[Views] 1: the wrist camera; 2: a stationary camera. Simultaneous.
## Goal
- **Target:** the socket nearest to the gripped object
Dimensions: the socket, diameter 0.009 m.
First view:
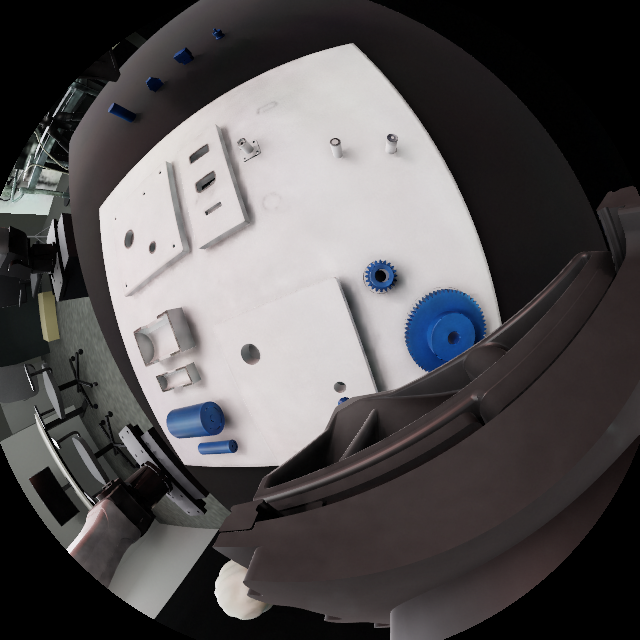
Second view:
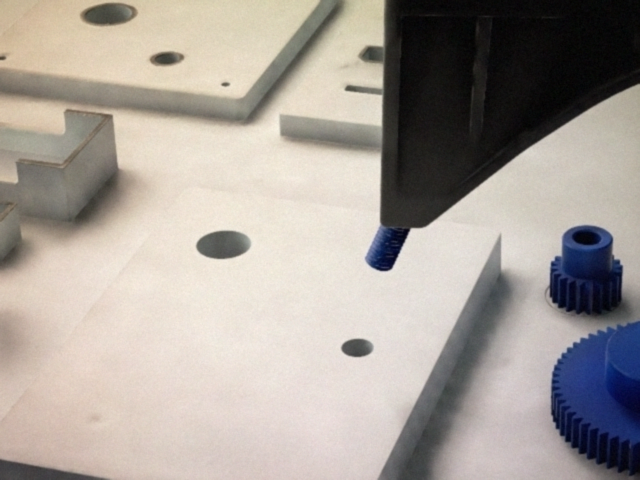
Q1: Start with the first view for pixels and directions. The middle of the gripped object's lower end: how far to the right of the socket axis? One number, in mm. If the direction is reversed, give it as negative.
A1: 5
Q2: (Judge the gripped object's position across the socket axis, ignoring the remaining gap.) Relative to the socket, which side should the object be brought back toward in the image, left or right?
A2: Left
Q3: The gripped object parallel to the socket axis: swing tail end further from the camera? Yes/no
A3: yes
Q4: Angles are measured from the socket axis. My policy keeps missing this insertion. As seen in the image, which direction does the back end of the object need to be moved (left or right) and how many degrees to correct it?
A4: Left, 17 degrees
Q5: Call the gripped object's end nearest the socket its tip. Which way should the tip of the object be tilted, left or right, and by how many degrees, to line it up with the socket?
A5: Right, 17 degrees
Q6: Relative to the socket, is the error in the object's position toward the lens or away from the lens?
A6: Toward the lens
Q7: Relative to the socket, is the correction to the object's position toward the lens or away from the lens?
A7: Away from the lens
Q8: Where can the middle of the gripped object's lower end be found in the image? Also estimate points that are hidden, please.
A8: [344, 402]
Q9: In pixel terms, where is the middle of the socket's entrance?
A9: [340, 387]
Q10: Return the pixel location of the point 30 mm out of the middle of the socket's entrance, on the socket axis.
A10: [334, 408]
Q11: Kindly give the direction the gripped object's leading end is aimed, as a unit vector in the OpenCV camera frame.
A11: [-0.14, 0.04, 0.99]
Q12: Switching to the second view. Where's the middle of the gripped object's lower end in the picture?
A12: [378, 263]
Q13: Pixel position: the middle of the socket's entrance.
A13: [357, 347]
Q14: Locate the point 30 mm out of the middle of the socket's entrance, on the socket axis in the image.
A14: [354, 257]
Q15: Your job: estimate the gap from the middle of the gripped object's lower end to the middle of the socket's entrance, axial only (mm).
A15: 28 mm
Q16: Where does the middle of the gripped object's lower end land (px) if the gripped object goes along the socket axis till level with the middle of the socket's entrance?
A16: [380, 348]
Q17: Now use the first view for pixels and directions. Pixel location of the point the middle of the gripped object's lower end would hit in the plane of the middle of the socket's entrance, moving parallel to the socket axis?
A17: [347, 383]
